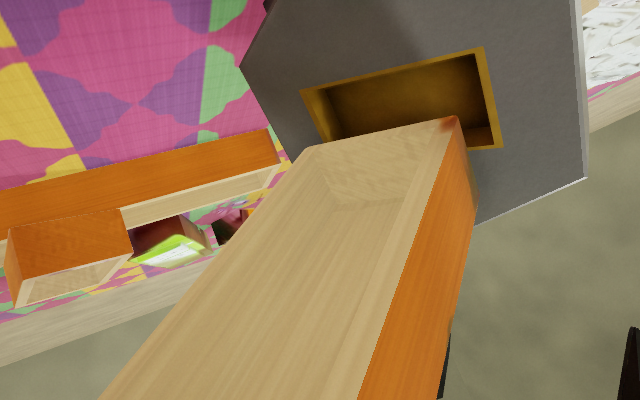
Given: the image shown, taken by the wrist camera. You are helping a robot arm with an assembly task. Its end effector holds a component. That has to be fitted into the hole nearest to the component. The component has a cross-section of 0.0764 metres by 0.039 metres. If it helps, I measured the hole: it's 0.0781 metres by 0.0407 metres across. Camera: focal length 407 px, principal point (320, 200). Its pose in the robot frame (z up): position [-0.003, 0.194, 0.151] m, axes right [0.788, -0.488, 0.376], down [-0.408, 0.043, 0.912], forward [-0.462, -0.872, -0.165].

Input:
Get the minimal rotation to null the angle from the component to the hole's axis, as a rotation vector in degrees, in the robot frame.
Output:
[3, -2, 4]
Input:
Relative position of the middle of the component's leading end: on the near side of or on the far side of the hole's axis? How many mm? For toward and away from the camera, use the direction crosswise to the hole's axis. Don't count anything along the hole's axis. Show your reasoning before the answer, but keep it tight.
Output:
Leading end at (387, 167), hole at (393, 116)
Gap along the axis ≈ 7.5 mm
Pushed straight in, it lands at (392, 158)
Its miss has a component of 37.3 px to the far side
Scale that way ≈ 1.7 px/mm
Offset = 37.3 / 1.7 = 21.9 mm
So: Far side, 21.9 mm
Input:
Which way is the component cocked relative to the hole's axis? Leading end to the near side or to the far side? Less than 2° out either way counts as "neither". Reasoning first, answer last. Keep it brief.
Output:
Leading end at (387, 167)
50 mm back along its center line: (351, 237)
If it were straight, that would be at (347, 244)
The difference has a component of 7.0 px to the near side
At about 1.48 px/mm, that's 7.0 / 1.48 = 4.7 mm
Its rear end leans asin(4.7 / 50) = 5° that way, so its leading end points to the far side
So: Far side
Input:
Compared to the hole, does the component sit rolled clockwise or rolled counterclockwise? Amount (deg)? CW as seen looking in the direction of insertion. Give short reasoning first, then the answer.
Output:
Across its leading end, its midline runs from (322, 178) to (469, 154)
Matched to the hole, that would run from (321, 175) to (470, 157)
So it's rolled about 2° counterclockwise
So: Counterclockwise, 2°
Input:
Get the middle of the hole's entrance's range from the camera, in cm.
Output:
18.8 cm
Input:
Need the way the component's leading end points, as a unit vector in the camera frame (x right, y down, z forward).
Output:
[0.40, -0.60, 0.69]
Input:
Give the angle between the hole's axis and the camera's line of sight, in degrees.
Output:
36°
